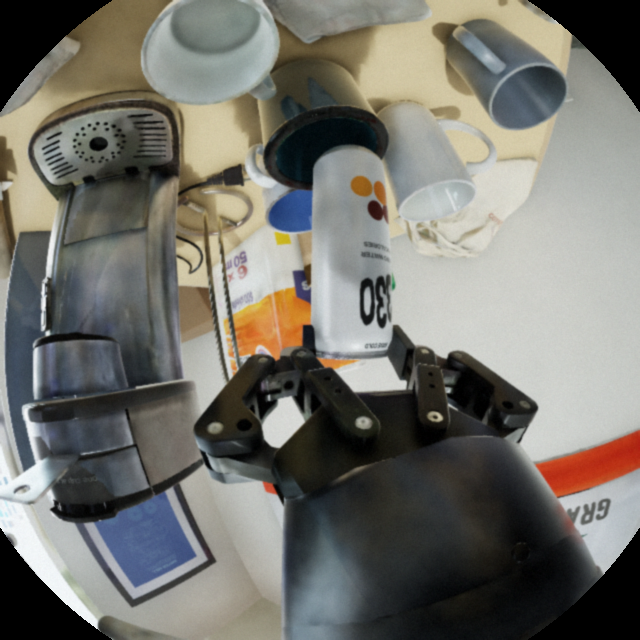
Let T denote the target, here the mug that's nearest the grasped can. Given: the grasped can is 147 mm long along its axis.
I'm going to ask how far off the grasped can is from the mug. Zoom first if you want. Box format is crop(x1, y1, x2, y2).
crop(190, 0, 540, 350)
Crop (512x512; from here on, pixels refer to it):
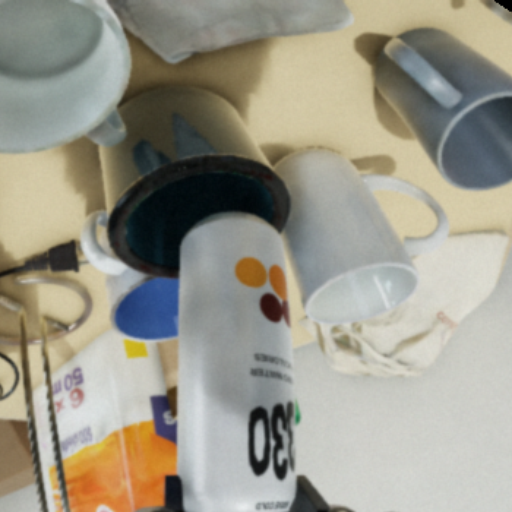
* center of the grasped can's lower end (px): [231, 237]
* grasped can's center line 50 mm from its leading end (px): [236, 317]
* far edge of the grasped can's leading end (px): [237, 259]
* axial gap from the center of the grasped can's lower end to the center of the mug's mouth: 12.3 mm
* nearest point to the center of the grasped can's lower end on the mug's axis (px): [206, 243]

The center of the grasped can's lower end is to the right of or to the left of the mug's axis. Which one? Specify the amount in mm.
right, 13.7 mm

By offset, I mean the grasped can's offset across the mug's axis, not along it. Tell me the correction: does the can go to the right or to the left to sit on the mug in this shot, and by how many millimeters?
To the left, 13.7 millimeters

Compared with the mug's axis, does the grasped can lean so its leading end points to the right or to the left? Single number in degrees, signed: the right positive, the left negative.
12

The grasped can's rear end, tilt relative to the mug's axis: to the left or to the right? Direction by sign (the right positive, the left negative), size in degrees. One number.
-12

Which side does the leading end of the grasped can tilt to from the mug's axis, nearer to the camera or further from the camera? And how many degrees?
0°
